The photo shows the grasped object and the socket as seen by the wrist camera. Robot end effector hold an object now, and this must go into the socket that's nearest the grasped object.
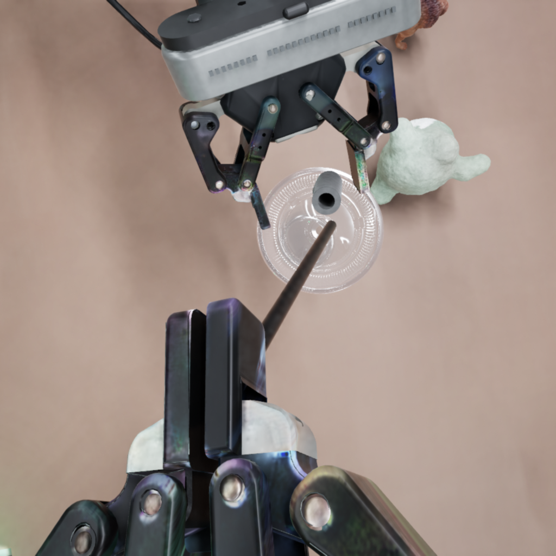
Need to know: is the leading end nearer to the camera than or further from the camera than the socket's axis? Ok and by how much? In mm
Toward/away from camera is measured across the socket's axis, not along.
2.1 mm nearer
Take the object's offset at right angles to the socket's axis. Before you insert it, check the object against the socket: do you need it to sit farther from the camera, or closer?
Farther
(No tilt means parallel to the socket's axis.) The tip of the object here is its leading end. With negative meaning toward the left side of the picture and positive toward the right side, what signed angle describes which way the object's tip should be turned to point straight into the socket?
-7°
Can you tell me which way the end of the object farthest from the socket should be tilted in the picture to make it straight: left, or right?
Right
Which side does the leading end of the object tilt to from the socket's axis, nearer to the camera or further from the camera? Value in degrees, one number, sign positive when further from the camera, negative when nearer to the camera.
4
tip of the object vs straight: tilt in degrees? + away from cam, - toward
+4°
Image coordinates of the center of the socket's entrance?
[326, 201]
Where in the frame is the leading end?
[331, 225]
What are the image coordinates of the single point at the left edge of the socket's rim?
[317, 200]
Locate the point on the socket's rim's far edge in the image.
[325, 209]
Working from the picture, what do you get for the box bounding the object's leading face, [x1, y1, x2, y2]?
[326, 220, 336, 230]
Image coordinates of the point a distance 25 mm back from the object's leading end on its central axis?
[324, 237]
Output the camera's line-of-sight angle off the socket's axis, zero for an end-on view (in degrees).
17
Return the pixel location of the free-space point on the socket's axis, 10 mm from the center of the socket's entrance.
[325, 205]
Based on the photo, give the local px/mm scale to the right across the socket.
1.6
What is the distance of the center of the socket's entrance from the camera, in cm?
34.1 cm
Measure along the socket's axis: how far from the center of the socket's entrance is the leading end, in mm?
51.0 mm
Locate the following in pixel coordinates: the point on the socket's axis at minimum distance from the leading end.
[321, 227]
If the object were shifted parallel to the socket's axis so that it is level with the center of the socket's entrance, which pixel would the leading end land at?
[334, 199]
